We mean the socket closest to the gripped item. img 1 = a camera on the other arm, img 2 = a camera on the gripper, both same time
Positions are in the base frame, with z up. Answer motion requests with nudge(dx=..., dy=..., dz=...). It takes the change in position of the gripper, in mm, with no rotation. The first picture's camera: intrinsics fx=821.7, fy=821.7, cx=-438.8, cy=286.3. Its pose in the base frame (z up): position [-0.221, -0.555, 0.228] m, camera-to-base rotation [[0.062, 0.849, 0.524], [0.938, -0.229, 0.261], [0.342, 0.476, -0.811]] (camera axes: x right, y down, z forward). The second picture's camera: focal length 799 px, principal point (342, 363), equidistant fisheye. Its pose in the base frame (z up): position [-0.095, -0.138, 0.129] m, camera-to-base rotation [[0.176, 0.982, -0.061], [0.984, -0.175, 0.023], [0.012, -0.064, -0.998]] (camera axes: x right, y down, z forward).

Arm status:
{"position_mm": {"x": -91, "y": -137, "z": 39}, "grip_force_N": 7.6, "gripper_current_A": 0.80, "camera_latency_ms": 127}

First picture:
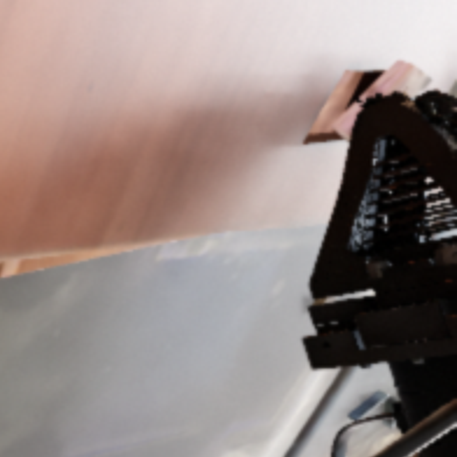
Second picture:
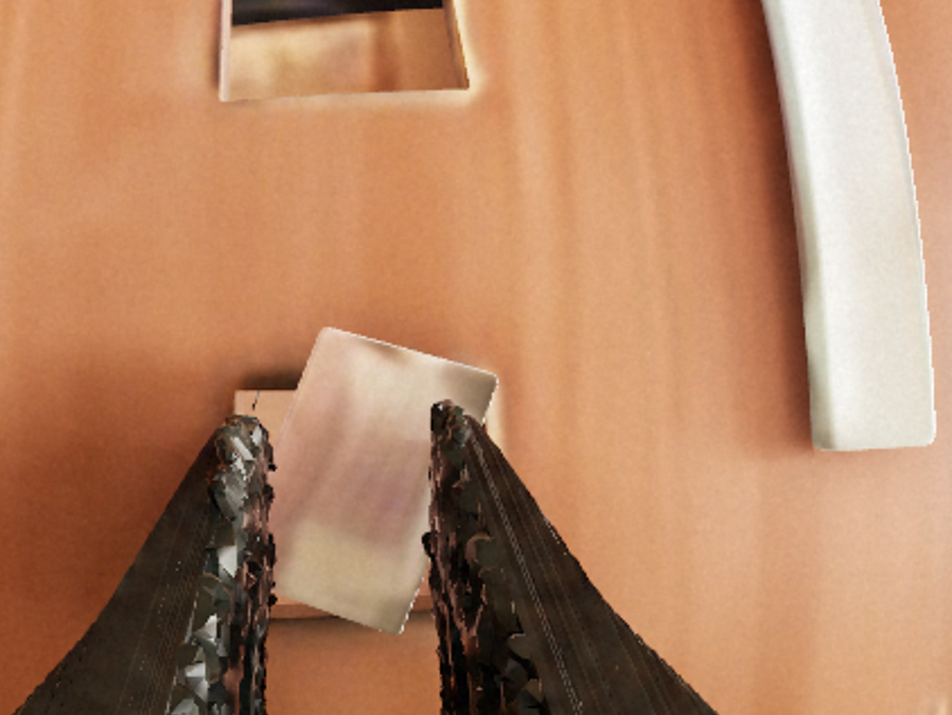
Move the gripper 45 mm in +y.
nudge(dx=0, dy=45, dz=0)
